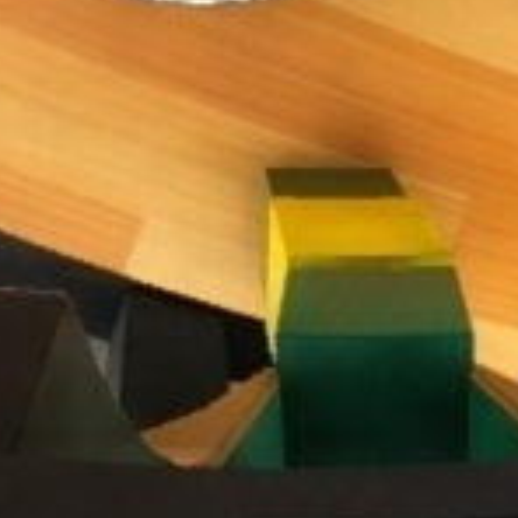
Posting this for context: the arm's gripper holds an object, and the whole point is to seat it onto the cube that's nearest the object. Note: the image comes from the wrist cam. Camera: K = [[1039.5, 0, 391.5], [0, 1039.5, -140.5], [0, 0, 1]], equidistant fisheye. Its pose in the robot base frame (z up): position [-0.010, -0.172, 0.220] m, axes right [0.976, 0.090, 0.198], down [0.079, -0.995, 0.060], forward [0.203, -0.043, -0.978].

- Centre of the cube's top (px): (367, 330)
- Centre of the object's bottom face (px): (371, 341)
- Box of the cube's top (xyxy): [280, 253, 455, 401]
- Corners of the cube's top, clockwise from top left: (286, 256), (455, 253), (441, 394), (280, 401)
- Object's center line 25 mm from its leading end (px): (374, 408)
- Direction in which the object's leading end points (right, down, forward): [-0.04, 0.02, 1.00]
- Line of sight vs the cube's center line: 31°
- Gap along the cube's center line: 4.3 mm
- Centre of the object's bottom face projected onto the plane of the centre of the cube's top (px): (367, 329)

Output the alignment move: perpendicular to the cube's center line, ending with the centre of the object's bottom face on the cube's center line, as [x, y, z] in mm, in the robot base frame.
[0.0, -0.1, 0.0]

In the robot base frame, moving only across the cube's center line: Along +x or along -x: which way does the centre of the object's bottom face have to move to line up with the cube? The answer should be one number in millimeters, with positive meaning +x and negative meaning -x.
0.0

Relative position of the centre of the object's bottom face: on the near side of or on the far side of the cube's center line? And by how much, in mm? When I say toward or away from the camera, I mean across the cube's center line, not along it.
Near side, 0.1 mm

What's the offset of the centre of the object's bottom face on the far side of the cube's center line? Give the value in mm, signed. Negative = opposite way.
-0.1

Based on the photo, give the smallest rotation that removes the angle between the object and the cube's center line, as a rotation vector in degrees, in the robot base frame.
[4, 10, 0]

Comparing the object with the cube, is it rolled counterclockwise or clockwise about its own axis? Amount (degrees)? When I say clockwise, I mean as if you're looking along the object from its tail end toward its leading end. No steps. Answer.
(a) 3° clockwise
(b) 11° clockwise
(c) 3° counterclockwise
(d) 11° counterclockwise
c

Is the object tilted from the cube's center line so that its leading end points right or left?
Right

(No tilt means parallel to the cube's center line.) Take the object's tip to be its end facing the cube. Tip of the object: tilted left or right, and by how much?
Right by 7°

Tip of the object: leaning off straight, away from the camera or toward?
Away

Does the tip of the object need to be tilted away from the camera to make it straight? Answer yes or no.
no
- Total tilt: 11°
